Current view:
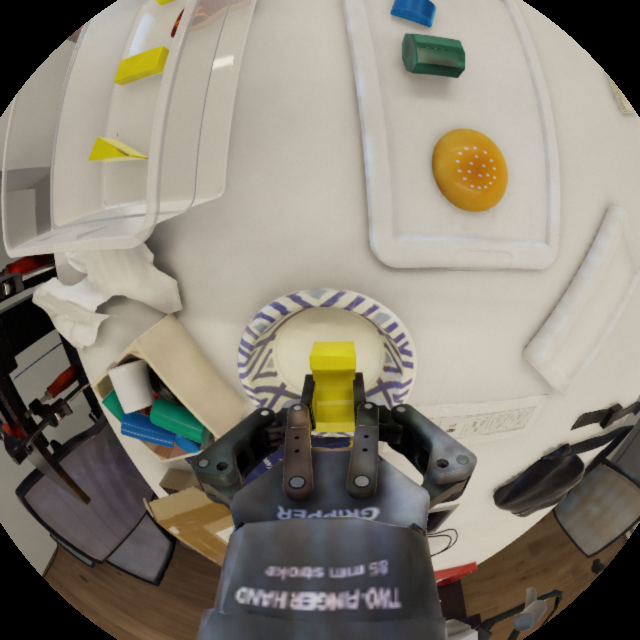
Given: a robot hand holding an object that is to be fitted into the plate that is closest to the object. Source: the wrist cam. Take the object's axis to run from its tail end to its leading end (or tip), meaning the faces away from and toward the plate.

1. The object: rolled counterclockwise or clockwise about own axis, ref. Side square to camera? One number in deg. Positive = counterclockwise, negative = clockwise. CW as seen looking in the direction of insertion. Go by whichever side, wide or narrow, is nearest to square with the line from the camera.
5
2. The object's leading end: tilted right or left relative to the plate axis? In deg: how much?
right, 1°
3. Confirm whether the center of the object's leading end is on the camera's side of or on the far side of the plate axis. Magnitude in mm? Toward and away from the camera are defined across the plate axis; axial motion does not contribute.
camera's side, 10.6 mm
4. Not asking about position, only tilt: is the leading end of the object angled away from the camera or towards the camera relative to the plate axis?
away
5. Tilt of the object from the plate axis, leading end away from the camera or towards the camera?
away
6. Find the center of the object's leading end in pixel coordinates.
[335, 378]
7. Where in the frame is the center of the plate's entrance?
[325, 380]
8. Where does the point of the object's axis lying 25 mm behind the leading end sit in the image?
[334, 394]
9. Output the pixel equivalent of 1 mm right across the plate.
1.2
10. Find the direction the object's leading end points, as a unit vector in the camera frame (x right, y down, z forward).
[0.08, -0.23, 0.97]
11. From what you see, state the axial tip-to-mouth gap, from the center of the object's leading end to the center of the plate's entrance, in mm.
10.5 mm
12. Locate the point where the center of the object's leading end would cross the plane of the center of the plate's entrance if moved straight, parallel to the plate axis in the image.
[335, 370]
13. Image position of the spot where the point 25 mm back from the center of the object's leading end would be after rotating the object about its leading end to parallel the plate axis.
[334, 399]
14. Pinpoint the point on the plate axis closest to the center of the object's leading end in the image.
[325, 388]
